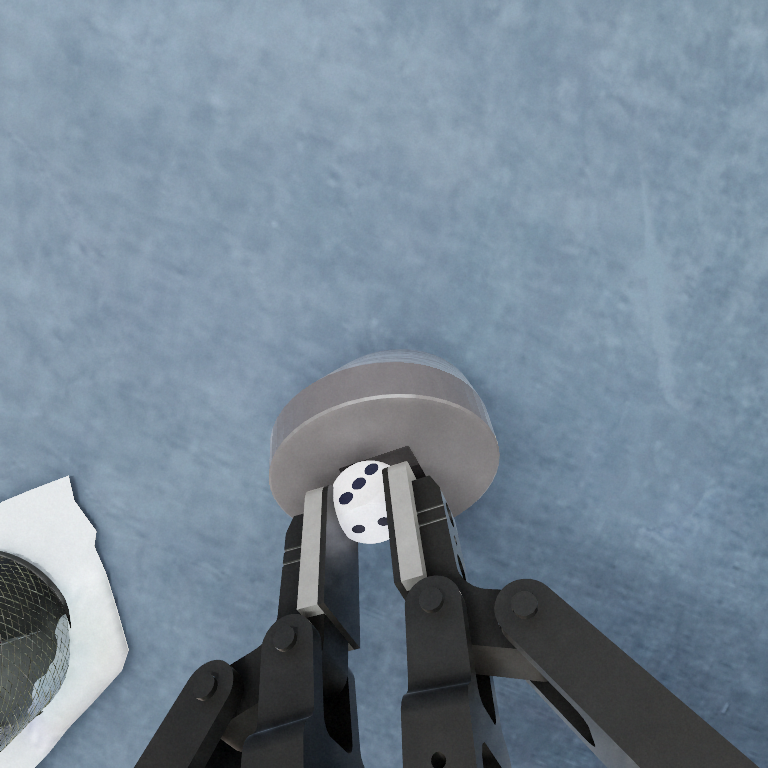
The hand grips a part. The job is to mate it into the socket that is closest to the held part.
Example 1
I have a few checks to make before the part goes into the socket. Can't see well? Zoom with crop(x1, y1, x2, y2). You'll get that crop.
crop(250, 320, 470, 540)
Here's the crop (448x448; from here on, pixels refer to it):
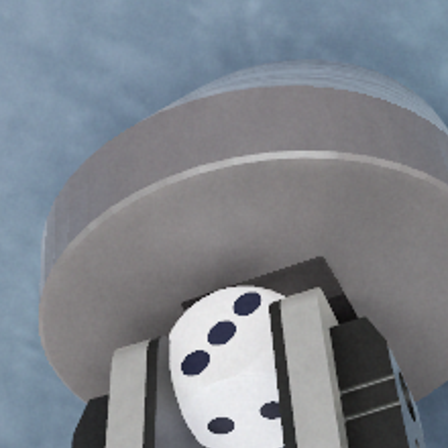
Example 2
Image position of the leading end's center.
[243, 325]
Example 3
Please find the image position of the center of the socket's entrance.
[277, 321]
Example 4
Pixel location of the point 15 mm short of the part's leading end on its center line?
[246, 409]
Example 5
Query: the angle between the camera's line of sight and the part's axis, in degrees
47°
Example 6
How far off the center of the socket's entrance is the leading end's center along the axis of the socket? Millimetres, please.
5.0 mm
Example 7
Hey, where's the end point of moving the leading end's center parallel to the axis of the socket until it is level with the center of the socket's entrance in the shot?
[239, 297]
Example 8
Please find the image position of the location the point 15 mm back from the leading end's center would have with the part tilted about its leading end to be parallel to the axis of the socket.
[253, 415]
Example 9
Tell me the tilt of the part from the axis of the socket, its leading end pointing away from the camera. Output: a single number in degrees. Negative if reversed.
6
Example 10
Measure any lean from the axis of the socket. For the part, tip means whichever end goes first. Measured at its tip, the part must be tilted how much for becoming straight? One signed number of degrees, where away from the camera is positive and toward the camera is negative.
-6°
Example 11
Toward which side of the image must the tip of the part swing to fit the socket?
Left
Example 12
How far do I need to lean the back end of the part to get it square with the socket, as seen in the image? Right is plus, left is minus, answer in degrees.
3°
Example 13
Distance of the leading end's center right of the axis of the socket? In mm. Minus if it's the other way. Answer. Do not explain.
-5.1
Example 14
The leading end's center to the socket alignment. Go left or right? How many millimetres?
right, 5.1 mm
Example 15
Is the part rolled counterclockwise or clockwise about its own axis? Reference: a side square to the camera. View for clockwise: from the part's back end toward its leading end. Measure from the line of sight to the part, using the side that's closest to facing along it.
counterclockwise
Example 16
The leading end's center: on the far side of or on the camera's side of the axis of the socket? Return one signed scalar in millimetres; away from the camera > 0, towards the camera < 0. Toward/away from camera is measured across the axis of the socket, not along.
-6.8
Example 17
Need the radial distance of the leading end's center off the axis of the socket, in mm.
8.5 mm
